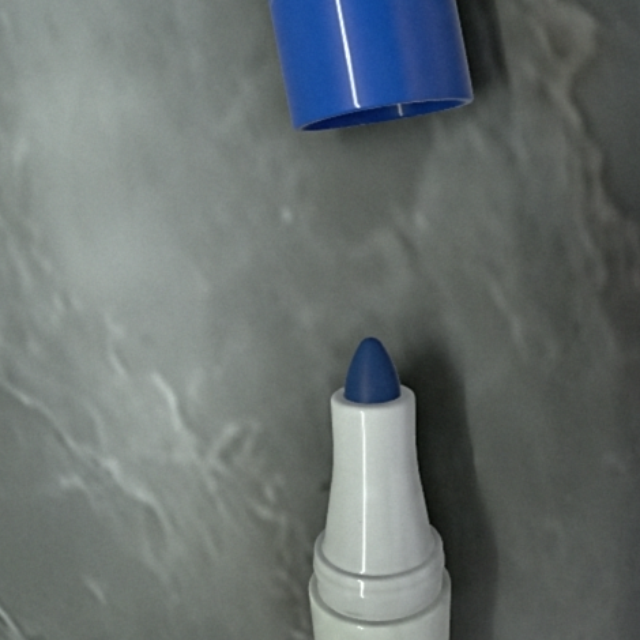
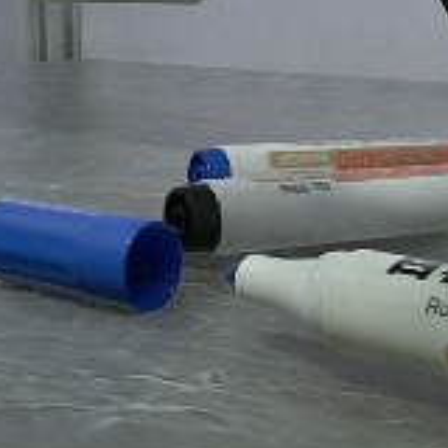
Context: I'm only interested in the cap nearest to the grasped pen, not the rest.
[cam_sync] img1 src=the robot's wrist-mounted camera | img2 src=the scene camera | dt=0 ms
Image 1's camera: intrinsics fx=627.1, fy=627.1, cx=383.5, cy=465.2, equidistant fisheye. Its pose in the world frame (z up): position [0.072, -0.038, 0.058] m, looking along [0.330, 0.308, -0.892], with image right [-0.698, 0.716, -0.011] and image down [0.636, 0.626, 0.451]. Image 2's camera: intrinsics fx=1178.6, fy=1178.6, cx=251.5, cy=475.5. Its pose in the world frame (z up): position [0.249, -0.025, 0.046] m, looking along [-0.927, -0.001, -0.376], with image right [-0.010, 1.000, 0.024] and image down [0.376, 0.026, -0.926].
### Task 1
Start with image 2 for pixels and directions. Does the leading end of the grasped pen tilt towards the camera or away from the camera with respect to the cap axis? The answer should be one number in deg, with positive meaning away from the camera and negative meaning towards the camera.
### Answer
8

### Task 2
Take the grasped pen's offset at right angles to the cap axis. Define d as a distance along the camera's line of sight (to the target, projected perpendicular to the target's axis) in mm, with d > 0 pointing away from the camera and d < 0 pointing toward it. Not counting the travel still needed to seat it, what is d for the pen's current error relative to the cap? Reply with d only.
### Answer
-4.5

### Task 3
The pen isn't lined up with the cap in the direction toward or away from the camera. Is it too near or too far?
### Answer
Too near
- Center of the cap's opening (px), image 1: (383, 114)
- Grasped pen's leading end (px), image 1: (370, 336)
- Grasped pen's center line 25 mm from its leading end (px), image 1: (379, 591)
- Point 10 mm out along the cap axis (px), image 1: (404, 236)
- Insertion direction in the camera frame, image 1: [-0.17, -0.88, -0.44]
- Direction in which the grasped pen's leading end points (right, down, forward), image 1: [-0.03, -0.90, -0.44]
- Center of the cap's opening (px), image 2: (153, 267)
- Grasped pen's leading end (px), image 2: (227, 273)
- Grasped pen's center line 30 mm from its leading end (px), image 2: (393, 310)
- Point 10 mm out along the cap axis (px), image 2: (204, 276)
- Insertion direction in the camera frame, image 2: [-0.80, -0.24, 0.54]
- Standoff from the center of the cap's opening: 17.3 mm
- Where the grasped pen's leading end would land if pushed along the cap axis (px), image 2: (136, 256)
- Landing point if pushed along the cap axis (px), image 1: (329, 121)

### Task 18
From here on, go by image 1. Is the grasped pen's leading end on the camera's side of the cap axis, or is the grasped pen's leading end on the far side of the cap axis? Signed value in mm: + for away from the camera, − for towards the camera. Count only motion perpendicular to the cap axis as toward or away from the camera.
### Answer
-2.1

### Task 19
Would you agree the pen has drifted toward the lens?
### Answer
Yes
